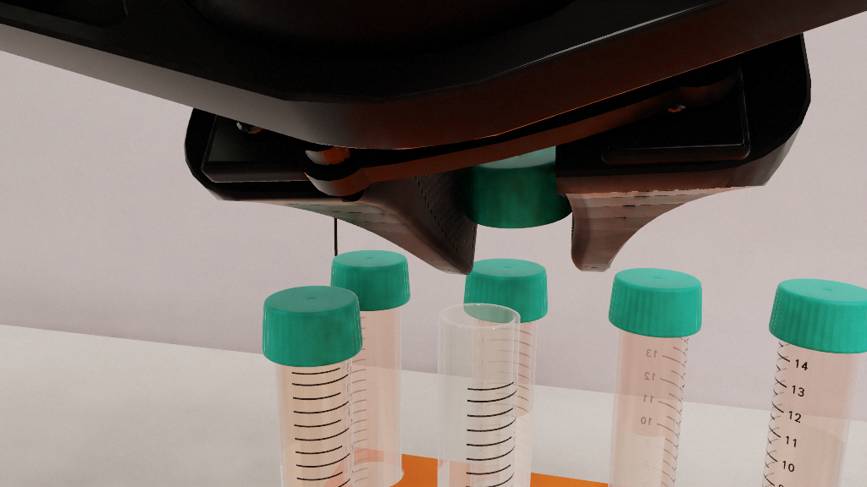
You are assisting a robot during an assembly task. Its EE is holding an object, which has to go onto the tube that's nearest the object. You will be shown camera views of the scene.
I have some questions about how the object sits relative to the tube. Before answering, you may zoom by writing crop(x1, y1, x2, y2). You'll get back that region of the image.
crop(390, 60, 670, 340)
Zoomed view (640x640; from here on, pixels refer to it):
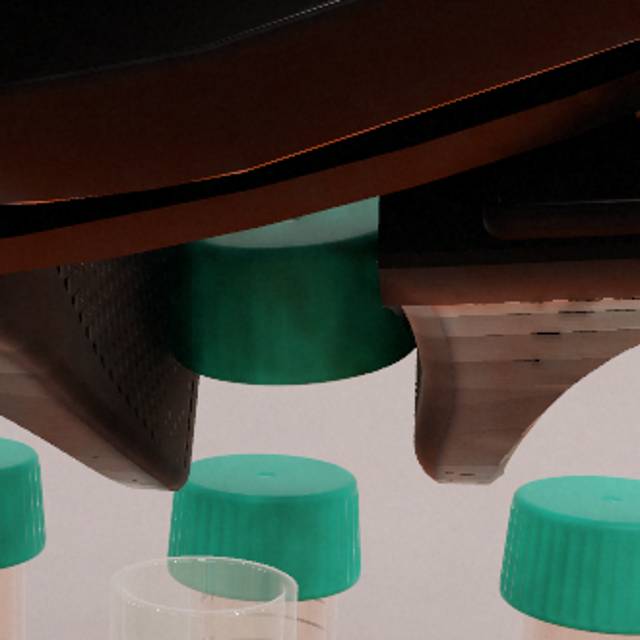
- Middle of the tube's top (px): (203, 582)
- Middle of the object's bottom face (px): (295, 343)
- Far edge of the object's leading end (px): (291, 305)
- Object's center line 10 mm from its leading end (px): (289, 231)
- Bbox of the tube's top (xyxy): [109, 554, 296, 614]
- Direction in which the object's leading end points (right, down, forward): [0.10, 0.93, 0.36]
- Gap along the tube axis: 2.1 cm
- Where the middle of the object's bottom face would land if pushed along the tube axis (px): (287, 575)
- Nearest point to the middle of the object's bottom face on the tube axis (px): (208, 347)
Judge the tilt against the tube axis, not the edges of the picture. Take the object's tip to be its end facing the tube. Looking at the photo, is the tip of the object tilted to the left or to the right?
To the right.
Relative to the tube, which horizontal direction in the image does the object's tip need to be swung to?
Left
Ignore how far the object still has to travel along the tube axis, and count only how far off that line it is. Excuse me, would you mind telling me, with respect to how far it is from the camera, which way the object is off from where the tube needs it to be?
Too far from the camera
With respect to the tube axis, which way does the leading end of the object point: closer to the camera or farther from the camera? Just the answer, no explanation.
Farther
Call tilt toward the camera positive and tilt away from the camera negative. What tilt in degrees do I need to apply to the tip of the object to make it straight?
+9°
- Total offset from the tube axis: 0.8 cm
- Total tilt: 11°
